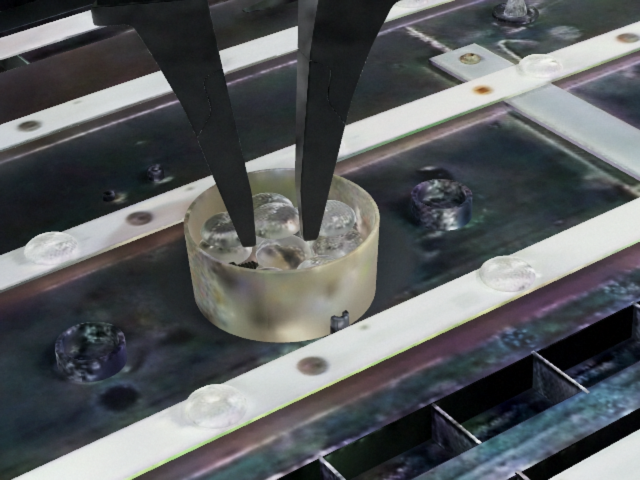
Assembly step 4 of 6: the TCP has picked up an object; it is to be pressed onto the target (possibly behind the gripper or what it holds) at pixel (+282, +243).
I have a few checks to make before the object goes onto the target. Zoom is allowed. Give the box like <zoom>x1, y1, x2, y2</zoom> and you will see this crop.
<zoom>220, 200, 320, 300</zoom>
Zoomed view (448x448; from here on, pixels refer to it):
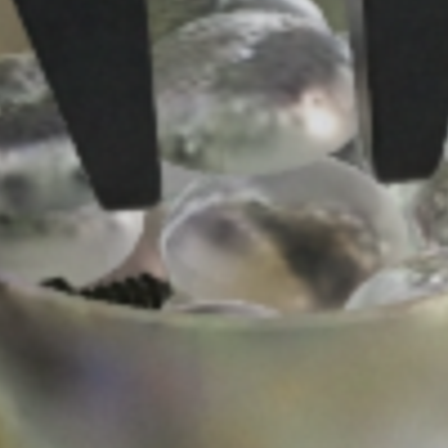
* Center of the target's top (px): x=281, y=193
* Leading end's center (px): x=248, y=109
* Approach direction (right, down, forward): [0.03, 0.84, 0.55]
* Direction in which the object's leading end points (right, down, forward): [0.04, 0.83, 0.55]
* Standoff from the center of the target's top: 4.3 mm
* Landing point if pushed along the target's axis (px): x=251, y=166
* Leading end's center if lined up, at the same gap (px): x=279, y=135
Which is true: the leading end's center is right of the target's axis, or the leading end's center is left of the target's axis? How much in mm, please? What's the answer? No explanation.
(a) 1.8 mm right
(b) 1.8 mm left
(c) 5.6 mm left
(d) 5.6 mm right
b
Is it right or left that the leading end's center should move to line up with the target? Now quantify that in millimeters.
Right, 1.8 mm
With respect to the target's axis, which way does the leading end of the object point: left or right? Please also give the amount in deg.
Right, 1°
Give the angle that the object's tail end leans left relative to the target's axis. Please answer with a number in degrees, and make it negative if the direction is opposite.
+1
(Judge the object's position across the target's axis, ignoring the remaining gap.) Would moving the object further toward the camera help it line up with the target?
Yes
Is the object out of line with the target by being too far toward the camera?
No
